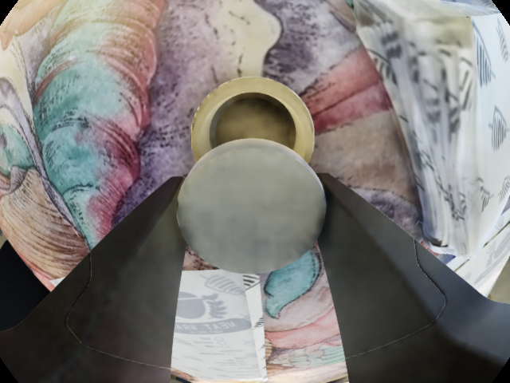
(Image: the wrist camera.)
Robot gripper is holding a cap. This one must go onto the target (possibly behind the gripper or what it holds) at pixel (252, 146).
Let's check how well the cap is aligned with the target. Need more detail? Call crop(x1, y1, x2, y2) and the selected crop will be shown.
crop(100, 0, 390, 290)
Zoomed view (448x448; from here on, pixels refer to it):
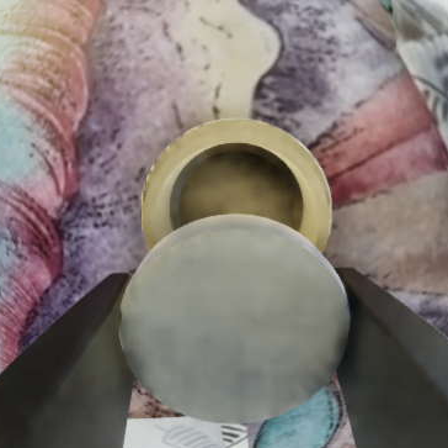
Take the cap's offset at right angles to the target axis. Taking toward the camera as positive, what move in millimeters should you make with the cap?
16 mm
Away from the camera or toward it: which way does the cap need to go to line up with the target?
toward
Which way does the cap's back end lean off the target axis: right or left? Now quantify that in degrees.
right, 2.9°
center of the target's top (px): (235,226)
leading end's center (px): (234,320)
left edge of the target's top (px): (141,226)
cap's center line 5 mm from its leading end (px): (235,335)
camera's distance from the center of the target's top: 5.7 cm
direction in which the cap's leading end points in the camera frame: [-0.06, -0.44, 0.90]
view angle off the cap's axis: 30.5°
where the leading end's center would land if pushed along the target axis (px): (234,308)
